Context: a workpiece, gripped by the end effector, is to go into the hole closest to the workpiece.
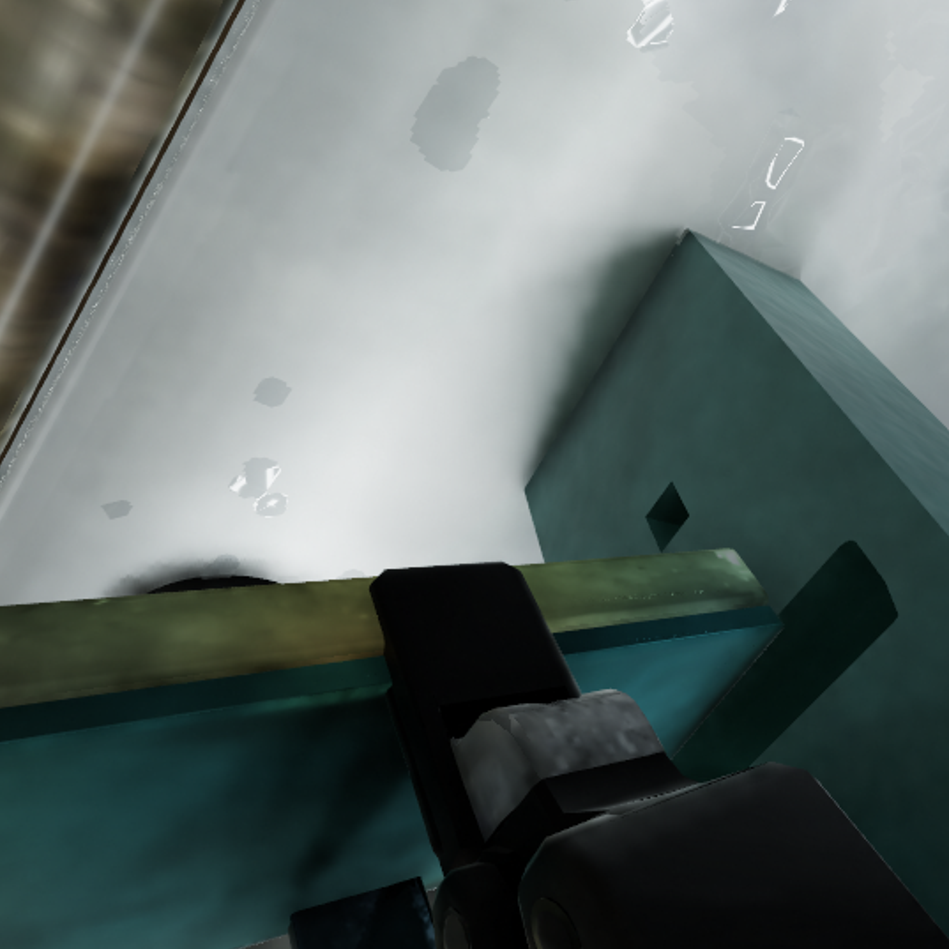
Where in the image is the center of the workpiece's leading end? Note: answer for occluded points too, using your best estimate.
(667, 703)
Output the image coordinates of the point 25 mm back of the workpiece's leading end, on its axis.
(561, 725)
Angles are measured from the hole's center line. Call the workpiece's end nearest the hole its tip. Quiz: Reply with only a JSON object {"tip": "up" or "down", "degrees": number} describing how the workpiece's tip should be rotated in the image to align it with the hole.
{"tip": "down", "degrees": 15}
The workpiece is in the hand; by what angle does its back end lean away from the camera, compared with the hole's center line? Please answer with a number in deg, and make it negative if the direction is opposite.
-3
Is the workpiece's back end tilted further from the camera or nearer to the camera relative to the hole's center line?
nearer
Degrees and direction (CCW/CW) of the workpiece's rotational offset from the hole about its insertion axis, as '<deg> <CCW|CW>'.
2 CW
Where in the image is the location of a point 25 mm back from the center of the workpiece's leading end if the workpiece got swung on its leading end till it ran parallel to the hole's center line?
(558, 688)
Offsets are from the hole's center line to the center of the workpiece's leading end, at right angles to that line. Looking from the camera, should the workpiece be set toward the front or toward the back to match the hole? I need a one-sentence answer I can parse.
It should be set toward the front.
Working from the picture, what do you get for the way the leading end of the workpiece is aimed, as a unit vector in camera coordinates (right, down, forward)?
[0.84, 0.03, 0.54]
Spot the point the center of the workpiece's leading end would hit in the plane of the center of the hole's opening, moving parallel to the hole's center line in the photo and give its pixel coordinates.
(731, 712)
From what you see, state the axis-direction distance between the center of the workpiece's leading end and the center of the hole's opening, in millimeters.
16 mm
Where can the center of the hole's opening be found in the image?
(753, 700)
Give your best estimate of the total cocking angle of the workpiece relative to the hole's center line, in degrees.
15 degrees
